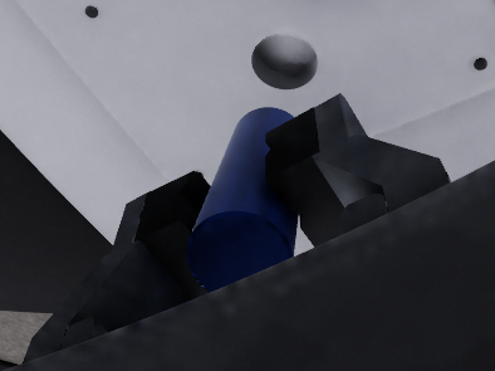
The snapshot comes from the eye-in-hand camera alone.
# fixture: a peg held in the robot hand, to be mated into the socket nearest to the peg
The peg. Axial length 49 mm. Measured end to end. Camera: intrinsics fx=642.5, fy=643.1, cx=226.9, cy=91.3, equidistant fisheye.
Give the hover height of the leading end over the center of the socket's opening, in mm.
33.8 mm
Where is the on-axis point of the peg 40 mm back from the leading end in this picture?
(246, 231)
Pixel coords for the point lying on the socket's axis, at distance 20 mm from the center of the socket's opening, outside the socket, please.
(277, 109)
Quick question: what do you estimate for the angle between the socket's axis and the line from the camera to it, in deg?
34°
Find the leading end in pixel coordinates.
(269, 141)
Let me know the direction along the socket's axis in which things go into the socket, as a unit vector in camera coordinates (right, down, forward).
[0.16, -0.59, 0.79]
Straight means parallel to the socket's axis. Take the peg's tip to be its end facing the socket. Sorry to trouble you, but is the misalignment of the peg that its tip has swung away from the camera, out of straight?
Yes
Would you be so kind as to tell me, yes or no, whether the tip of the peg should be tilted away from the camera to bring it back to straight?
No
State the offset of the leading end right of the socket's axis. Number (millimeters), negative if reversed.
-0.5
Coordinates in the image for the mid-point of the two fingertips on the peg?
(253, 174)
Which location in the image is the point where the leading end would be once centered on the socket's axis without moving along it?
(270, 147)
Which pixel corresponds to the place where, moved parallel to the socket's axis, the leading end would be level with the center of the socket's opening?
(283, 57)
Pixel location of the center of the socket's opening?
(284, 62)
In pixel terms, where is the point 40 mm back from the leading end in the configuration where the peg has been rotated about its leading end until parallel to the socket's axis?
(243, 290)
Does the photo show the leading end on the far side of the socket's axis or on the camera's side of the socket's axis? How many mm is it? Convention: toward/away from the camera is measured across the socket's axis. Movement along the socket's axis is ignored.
camera's side, 1.7 mm
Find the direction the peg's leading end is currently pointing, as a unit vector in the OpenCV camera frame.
[0.15, -0.29, 0.95]
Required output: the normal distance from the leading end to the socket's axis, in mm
1.7 mm
